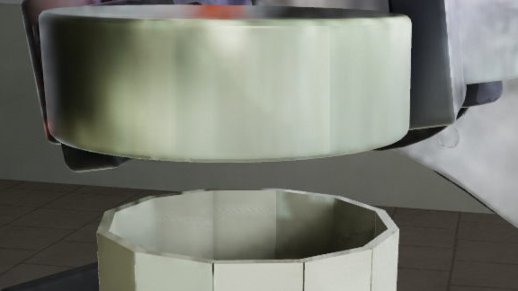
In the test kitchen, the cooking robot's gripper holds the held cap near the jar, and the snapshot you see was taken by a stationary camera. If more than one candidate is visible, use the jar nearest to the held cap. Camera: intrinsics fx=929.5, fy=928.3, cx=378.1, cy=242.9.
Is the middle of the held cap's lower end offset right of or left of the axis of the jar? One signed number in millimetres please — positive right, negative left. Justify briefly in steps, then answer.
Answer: Lower end at [233, 129], jar at [249, 220]
Gap along the axis ≈ 12.0 mm
Pushed straight on, it lands at [233, 222]
Its miss has a component of 16.0 px left
Scale that way ≈ 7.82 px/mm
Offset = 16.0 / 7.82 = 2.0 mm
Answer: -2.0

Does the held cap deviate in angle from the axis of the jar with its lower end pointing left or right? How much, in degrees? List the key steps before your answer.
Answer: Lower end at [233, 129]
10 mm back along its center line: [230, 48]
If it were straight, that would be at [232, 48]
The difference has a component of 2.0 px left
At about 8.3 px/mm, that's 2.0 / 8.3 = 0.2 mm
Its top leans asin(0.2 / 10) = 1° that way, so its lower end points right
Answer: Right, 1 degree

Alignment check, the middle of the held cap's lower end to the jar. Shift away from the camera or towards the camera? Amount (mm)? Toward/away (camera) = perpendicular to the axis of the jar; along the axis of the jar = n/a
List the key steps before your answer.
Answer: Lower end at [233, 129], jar at [249, 220]
Gap along the axis ≈ 12.0 mm
Pushed straight on, it lands at [233, 222]
Its miss has a component of 2.0 px towards the camera
Scale that way ≈ 1.98 px/mm
Offset = 2.0 / 1.98 = 1.0 mm
Answer: Away, 1.0 mm
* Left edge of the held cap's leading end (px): [48, 130]
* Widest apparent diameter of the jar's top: 298 px
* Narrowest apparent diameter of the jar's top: 76 px
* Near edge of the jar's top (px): [250, 264]
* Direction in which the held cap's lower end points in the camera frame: [-0.02, 0.96, 0.28]
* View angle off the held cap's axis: 81 degrees
